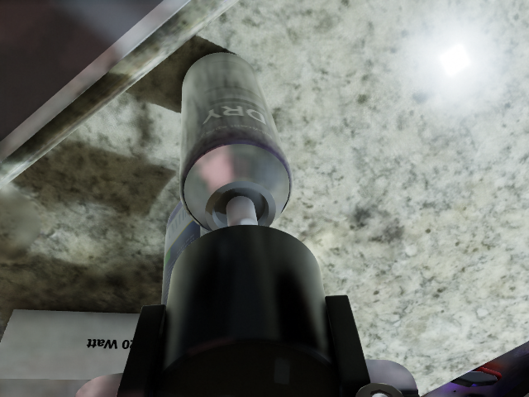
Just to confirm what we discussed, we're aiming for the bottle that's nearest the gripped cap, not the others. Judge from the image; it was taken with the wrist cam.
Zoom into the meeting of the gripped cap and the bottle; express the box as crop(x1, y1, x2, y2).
crop(150, 177, 370, 397)
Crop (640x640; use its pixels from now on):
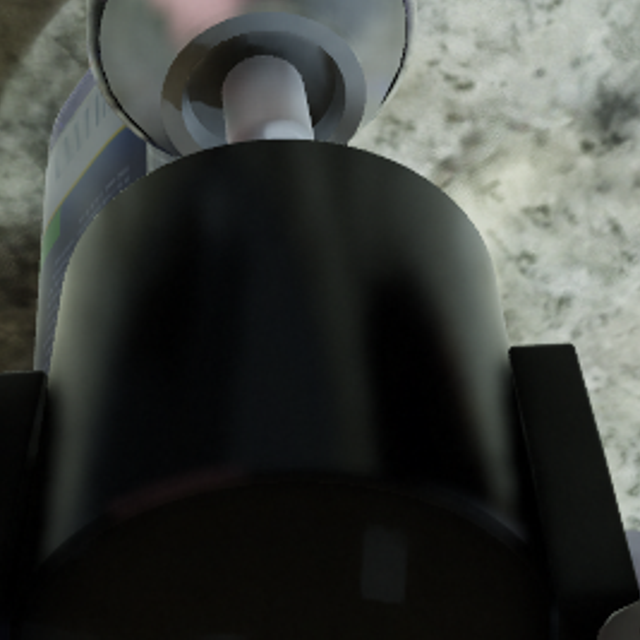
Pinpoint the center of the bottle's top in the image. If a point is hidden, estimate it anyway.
(273, 158)
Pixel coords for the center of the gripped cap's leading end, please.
(280, 311)
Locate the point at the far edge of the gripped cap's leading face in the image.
(303, 458)
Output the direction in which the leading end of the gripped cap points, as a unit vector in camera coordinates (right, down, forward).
[-0.04, -0.56, 0.83]
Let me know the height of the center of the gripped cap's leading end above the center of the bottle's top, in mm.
31.5
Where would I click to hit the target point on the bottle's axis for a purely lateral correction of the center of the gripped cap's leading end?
(297, 313)
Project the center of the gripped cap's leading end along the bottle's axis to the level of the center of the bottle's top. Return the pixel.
(258, 156)
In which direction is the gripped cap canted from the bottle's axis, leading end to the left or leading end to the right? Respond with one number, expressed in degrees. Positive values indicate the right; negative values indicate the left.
5
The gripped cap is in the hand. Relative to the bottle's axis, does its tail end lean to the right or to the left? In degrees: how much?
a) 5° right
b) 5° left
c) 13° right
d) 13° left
b
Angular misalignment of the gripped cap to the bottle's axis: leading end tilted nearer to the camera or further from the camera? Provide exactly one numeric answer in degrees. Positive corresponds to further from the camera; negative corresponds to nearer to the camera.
-1
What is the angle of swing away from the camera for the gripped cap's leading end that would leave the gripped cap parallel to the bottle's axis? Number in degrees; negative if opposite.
1
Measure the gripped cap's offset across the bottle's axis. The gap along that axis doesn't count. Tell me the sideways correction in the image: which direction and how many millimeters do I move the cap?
Right, 1.9 mm
